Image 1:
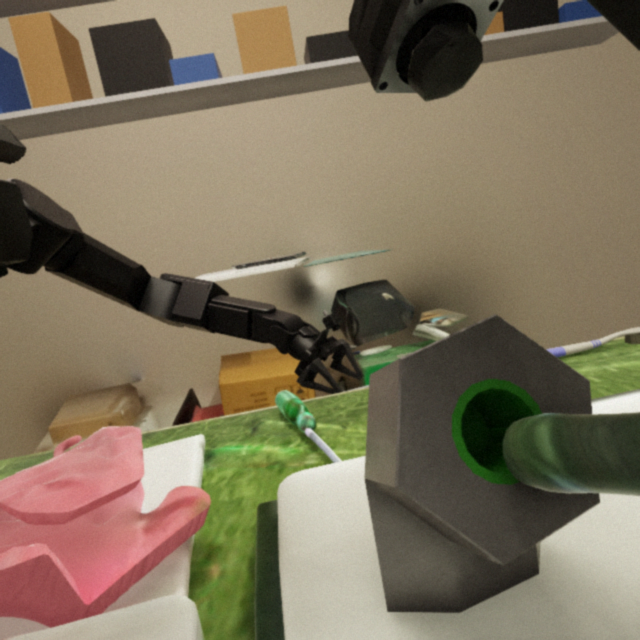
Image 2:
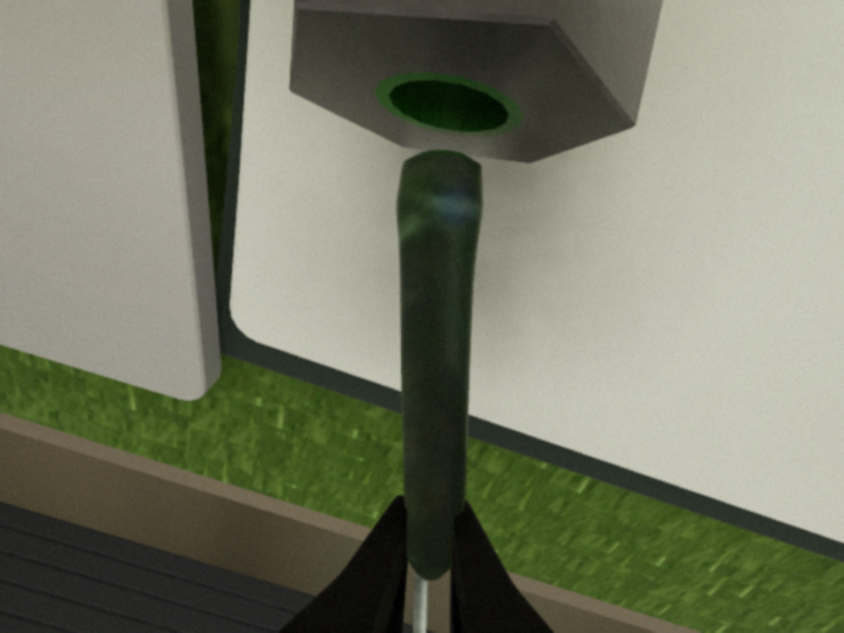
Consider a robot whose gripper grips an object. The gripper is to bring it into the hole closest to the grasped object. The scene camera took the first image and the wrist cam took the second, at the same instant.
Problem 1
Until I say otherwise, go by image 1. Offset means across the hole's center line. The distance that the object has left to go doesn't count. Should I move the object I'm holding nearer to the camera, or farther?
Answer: I should move it nearer.
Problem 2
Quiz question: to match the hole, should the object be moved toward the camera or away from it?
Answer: Toward it
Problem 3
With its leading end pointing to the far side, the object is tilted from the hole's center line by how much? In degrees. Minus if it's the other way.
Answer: -9.3
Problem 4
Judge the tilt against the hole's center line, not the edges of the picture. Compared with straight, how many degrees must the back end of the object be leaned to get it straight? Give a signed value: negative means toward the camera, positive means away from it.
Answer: -9.3°
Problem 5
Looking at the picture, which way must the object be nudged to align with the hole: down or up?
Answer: Up
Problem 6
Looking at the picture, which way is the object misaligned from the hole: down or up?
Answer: Down
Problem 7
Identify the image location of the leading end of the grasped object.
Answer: [522, 451]
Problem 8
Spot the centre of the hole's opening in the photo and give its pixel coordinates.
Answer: [500, 430]
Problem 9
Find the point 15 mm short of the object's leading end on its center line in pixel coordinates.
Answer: [575, 452]
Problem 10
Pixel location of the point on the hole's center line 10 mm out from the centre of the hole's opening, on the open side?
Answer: [523, 429]
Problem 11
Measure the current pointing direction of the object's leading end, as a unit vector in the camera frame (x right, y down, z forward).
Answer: [-0.32, 0.26, 0.91]
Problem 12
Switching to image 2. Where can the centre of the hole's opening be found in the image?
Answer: [448, 109]
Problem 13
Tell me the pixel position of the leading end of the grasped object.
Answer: [440, 155]
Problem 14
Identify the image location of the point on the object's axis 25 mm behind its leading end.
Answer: [437, 284]
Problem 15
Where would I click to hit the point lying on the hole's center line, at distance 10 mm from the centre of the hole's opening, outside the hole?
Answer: [438, 165]
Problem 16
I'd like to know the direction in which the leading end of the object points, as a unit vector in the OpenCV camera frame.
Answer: [0.02, -0.99, -0.13]
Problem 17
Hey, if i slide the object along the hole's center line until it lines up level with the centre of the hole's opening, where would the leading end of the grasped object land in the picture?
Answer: [447, 119]
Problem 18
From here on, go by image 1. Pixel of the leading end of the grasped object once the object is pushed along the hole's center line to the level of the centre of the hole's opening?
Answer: [507, 451]
